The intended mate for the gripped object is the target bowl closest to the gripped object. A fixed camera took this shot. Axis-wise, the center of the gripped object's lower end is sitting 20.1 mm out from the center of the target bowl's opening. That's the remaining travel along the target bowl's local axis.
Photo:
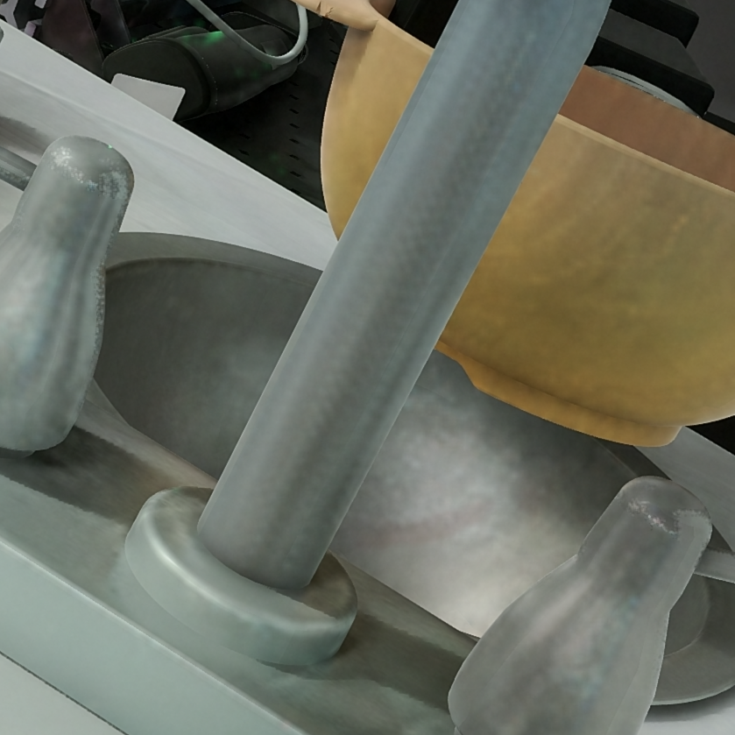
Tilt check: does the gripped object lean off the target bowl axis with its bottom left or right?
Right
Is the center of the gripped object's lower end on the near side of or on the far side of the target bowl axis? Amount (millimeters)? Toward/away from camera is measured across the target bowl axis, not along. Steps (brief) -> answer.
Bottom at (510, 361), target bowl at (399, 443)
Gap along the axis ≈ 20.1 mm
Pushed straight in, it lands at (467, 439)
Its miss has a component of 36.3 px to the far side
Scale that way ≈ 1.74 px/mm
Offset = 36.3 / 1.74 = 20.9 mm
Final answer: Far side, 20.9 mm
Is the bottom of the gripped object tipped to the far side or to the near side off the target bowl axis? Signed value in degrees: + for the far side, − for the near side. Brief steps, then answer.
Bottom at (510, 361)
50 mm back along its center line: (614, 145)
If it were straight, that would be at (624, 155)
The difference has a component of 5.8 px to the far side
At about 1.1 px/mm, that's 5.8 / 1.1 = 5.3 mm
Its rear end leans asin(5.3 / 50) = 6° that way, so its bottom points to the near side
Final answer: -6
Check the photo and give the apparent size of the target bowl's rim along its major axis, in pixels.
701 px
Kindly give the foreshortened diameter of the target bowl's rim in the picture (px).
261 px
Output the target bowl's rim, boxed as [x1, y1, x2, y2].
[78, 258, 709, 662]
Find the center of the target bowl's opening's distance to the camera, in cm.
46.8 cm
